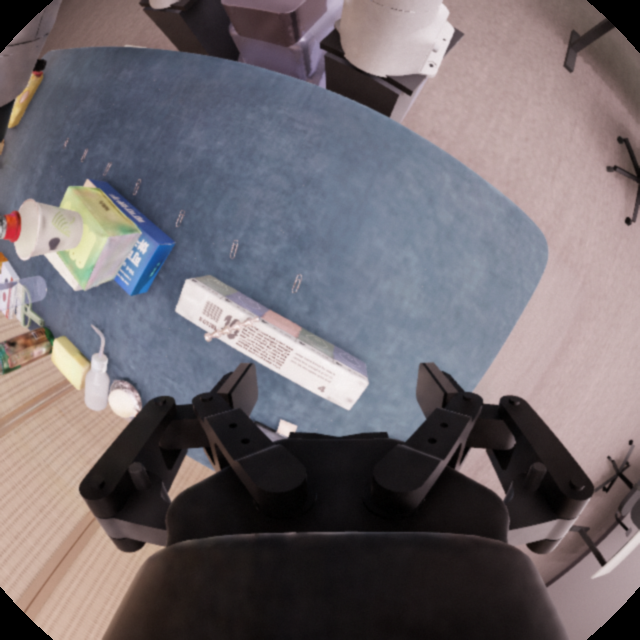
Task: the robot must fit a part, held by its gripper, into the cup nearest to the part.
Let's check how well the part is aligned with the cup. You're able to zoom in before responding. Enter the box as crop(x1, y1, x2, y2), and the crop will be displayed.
crop(0, 180, 100, 280)
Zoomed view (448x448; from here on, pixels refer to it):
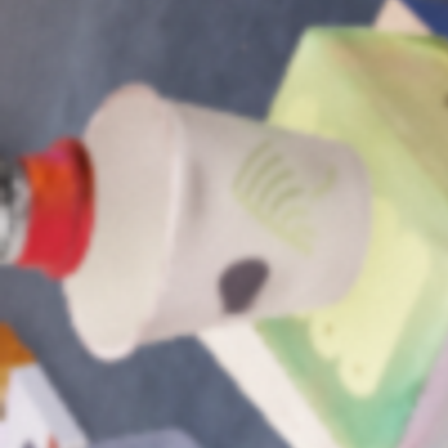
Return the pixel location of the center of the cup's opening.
(114, 221)
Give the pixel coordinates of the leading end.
(72, 207)
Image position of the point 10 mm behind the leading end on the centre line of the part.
(43, 209)
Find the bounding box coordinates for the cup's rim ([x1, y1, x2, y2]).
[65, 93, 172, 349]
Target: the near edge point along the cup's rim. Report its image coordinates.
(171, 221)
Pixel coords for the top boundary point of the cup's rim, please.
(128, 93)
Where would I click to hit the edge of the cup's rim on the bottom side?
(108, 349)
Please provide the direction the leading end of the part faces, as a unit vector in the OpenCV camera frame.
[0.09, -0.26, 0.96]
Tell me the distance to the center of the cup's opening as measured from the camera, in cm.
41.4 cm
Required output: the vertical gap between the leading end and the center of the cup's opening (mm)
13.5 mm
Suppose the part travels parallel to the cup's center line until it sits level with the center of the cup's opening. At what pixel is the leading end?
(110, 206)
